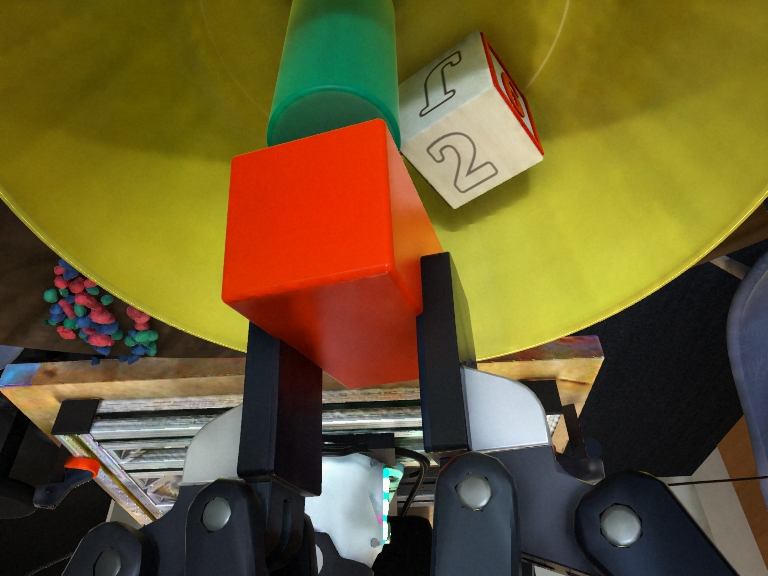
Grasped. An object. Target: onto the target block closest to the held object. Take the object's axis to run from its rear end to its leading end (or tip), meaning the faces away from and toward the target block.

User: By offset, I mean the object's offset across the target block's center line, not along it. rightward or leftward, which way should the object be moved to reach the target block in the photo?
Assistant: leftward
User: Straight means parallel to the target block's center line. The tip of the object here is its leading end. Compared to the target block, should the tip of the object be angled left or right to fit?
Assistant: Right.
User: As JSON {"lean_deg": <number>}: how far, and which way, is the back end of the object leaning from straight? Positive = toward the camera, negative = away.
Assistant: {"lean_deg": -15}
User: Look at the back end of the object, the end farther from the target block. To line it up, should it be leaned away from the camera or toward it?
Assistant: Toward it
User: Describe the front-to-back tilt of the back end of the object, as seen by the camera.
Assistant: Leaning away from the camera
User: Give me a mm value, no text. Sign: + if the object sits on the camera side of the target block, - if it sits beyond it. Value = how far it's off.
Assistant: -11.6
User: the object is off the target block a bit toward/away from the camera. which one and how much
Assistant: away, 11.6 mm
